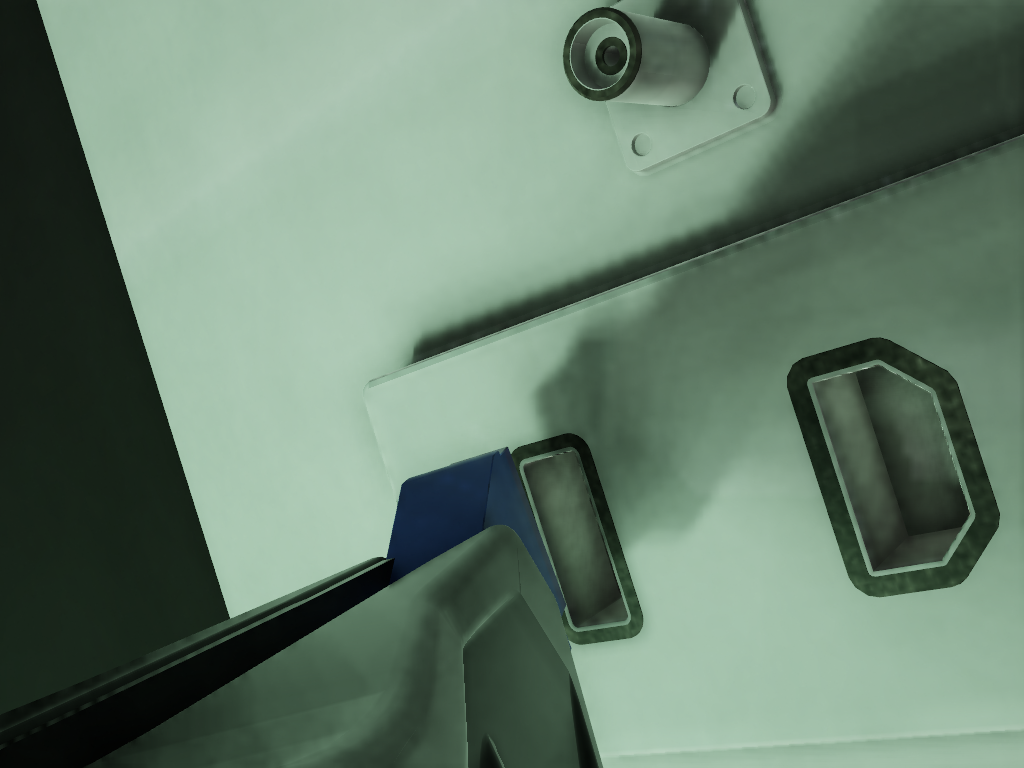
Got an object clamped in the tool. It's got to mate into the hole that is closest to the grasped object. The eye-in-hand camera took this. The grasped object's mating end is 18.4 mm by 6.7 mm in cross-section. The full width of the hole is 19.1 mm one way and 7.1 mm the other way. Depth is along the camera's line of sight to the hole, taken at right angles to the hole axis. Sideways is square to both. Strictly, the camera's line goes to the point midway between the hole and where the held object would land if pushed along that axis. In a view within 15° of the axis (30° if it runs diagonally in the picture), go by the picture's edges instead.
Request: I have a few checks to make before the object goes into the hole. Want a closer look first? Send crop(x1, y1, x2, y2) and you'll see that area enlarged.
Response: crop(360, 320, 710, 670)
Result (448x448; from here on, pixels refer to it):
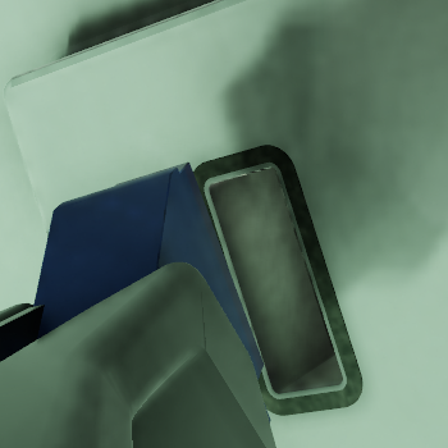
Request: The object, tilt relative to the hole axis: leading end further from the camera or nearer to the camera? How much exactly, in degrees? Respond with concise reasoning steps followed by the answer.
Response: Leading end at (189, 275)
10 mm back along its center line: (163, 314)
If it were straight, that would be at (115, 310)
The difference has a component of 34.5 px nearer to the camera
At about 9.71 px/mm, that's 34.5 / 9.71 = 3.6 mm
Its tail end leans asin(3.6 / 10) = 21° that way, so its leading end points further from the camera
So: further, 21°
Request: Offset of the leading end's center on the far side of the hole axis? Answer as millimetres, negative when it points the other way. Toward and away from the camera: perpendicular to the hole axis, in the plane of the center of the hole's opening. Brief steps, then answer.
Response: Leading end at (189, 275), hole at (273, 281)
Gap along the axis ≈ 8.5 mm
Pushed straight in, it lands at (245, 248)
Its miss has a component of 9.1 px further from the camera
Scale that way ≈ 9.12 px/mm
Offset = 9.1 / 9.12 = 1.0 mm
So: +1.0
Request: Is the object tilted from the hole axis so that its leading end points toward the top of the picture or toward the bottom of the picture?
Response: up
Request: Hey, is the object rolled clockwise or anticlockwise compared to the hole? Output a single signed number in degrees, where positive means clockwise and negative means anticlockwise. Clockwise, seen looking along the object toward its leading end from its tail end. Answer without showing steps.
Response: +1
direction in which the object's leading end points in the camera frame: [0.20, -0.16, 0.97]
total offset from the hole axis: 3.8 mm
